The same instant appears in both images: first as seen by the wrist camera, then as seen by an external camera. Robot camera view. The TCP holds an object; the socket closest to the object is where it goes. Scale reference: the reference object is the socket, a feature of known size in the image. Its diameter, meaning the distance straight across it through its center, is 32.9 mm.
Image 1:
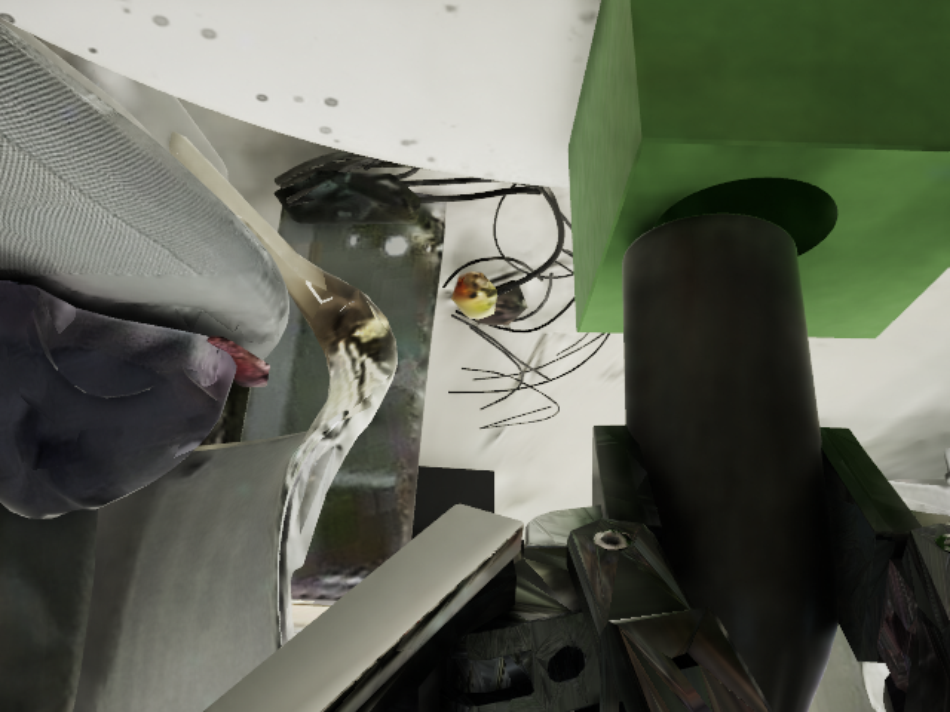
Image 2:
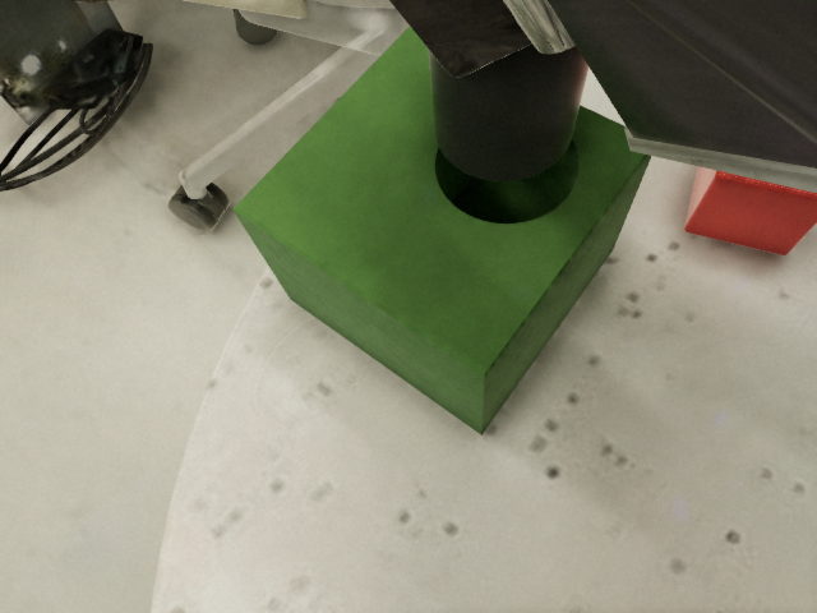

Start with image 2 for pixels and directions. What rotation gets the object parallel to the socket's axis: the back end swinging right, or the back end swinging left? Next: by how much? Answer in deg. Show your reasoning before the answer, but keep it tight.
Leading end at [502, 128]
10 mm back along its center line: [505, 96]
If it were straight, that would be at [504, 97]
The difference has a component of 0.5 px right
At about 4.66 px/mm, that's 0.5 / 4.66 = 0.1 mm
Its back end leans asin(0.1 / 10) = 1° that way, so its leading end points left
=> 1 degree left
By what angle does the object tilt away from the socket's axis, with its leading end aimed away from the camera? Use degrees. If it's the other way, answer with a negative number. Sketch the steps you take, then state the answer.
Leading end at [502, 128]
10 mm back along its center line: [505, 96]
If it were straight, that would be at [504, 97]
The difference has a component of 1.1 px farther from the camera
At about 3.58 px/mm, that's 1.1 / 3.58 = 0.3 mm
Its back end leans asin(0.3 / 10) = 2° that way, so its leading end points closer to the camera
=> -2
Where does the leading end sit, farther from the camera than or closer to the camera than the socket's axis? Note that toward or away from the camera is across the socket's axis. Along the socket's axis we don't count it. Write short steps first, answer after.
Image 2: leading end at [502, 128], socket at [506, 162]
Image 1: leading end at [707, 256], socket at [742, 229]
Let g be the gap along the axis, d the offset away from image 2's camera, and s the offset to the right in image 2
s ≈ -1.3 mm
In image 2 it looks 7.6 mm out along the axis: 0.61 g + 0.8 d + 0.01 s = 7.6
In image 1 it looks 3.9 mm out along the axis: 0.86 g + 0.09 d - 0.5 s = 3.9
Solving: g = 3.0 mm, d = 7.2 mm
=> Farther
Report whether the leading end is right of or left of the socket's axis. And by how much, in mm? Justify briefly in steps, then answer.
Leading end at [502, 128], socket at [506, 162]
Gap along the axis ≈ 3.0 mm
Pushed straight in, it lands at [502, 137]
Its miss has a component of 5.6 px left
Scale that way ≈ 4.33 px/mm
Offset = 5.6 / 4.33 = 1.3 mm
=> 1.3 mm left
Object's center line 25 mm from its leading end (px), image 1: [716, 379]
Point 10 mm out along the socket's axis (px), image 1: [749, 277]
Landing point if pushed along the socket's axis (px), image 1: [705, 242]
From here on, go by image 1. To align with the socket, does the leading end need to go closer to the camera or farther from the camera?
Closer
